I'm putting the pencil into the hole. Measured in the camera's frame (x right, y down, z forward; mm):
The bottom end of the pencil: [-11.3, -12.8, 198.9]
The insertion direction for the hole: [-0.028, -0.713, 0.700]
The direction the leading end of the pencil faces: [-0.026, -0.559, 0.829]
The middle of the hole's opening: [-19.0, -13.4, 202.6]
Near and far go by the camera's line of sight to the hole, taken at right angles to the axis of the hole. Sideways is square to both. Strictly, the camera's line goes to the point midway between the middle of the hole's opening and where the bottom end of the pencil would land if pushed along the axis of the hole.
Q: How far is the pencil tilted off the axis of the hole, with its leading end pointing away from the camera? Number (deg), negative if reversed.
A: 11

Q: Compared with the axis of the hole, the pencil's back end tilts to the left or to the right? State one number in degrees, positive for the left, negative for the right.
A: 1

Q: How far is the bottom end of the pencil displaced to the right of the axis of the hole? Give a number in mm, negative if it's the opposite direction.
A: 7.4

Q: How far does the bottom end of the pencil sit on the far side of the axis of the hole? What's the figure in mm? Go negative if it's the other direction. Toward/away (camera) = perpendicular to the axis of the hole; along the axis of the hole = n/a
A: -2.9
